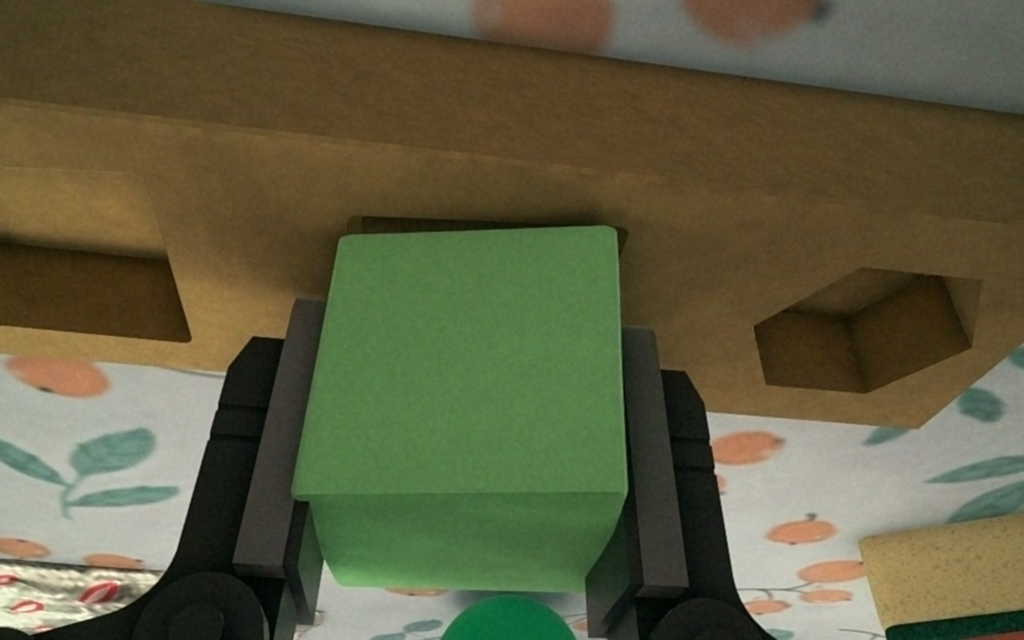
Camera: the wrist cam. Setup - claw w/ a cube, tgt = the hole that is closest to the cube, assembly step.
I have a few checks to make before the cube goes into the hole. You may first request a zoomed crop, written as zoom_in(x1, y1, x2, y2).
zoom_in(150, 30, 760, 640)
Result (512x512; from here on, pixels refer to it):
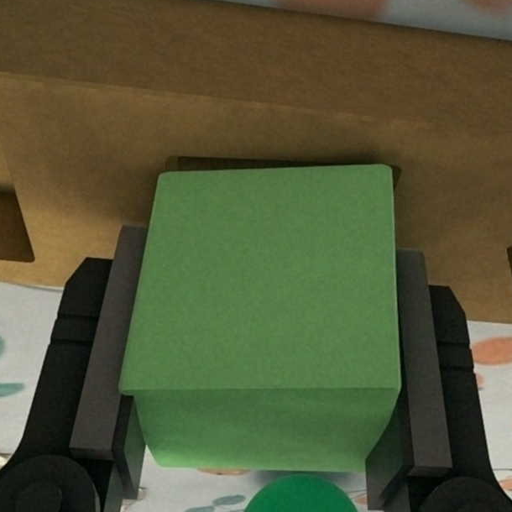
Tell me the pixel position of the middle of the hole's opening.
(273, 226)
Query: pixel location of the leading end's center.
(274, 228)
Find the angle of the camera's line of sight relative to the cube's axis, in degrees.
53°
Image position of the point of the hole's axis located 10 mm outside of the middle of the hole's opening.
(271, 271)
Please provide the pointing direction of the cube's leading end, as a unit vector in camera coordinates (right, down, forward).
[0.01, -0.82, 0.58]
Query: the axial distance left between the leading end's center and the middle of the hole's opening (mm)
2 mm
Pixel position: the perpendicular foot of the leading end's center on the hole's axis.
(273, 233)
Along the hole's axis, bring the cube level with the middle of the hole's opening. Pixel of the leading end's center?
(275, 220)
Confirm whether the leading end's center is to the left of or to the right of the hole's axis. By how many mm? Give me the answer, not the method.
0 mm
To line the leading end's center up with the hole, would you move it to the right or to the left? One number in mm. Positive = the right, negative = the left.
0
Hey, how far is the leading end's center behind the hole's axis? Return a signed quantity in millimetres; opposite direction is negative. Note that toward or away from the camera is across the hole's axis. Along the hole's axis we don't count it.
-2
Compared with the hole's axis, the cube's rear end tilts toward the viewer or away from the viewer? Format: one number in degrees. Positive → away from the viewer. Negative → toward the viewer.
1
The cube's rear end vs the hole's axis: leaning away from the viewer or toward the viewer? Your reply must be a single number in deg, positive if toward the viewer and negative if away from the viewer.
-1
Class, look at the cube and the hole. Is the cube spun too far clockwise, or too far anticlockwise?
anticlockwise
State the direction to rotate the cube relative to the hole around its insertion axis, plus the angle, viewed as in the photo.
clockwise, 7°
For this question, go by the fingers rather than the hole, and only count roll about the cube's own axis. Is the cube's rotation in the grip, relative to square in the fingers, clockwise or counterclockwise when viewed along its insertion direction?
Counterclockwise
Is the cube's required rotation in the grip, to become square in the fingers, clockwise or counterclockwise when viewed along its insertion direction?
Clockwise
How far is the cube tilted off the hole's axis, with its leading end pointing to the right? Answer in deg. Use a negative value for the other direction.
0
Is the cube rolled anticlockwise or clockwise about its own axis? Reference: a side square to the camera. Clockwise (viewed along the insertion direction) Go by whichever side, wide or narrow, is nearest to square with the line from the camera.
anticlockwise
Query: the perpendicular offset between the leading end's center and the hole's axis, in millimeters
2 mm
